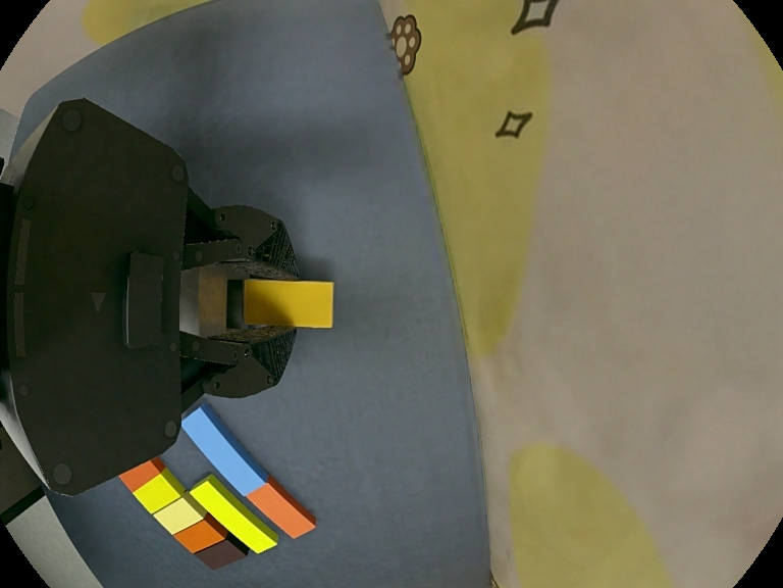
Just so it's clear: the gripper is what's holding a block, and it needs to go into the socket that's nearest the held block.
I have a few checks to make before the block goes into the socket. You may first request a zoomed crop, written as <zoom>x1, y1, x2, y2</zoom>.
<zoom>190, 230, 360, 400</zoom>
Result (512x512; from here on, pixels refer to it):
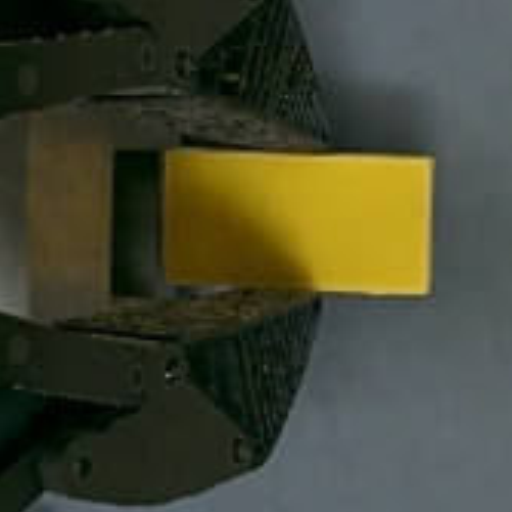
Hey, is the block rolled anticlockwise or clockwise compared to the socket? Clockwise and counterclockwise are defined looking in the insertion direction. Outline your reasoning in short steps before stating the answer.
Across its leading end, its midline runs from (173, 278) to (174, 148)
Matched to the socket, that would run from (171, 279) to (175, 148)
So it's rolled about 5° anticlockwise
So: anticlockwise
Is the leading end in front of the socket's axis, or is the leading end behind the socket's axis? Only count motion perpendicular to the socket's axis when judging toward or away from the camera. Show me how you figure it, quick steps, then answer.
Leading end at (173, 214), socket at (135, 225)
Gap along the axis ≈ 6.2 mm
Pushed straight in, it lands at (149, 212)
Its miss has a component of 13.8 px away from the viewer
Scale that way ≈ 2.31 px/mm
Offset = 13.8 / 2.31 = 6.0 mm
So: behind
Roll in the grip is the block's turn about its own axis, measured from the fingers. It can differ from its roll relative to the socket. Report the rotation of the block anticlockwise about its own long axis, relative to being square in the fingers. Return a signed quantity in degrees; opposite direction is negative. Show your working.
Across its leading end, its midline runs from (173, 278) to (174, 148)
Square in the fingers, that would run from (171, 279) to (175, 148)
So it's rolled about 5° anticlockwise
So: 5
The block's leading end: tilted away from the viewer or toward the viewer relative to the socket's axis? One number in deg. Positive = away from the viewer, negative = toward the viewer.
-11
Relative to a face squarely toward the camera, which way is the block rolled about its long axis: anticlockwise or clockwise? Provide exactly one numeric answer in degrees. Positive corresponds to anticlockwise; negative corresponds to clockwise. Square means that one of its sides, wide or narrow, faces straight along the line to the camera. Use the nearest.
6
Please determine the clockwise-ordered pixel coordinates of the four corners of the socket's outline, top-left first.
(115, 144), (160, 150), (155, 300), (110, 307)
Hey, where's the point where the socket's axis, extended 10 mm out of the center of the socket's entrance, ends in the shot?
(174, 228)
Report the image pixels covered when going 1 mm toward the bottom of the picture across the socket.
4.7
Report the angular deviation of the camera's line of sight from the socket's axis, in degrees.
58°
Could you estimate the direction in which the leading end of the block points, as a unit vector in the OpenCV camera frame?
[-0.99, -0.04, -0.14]
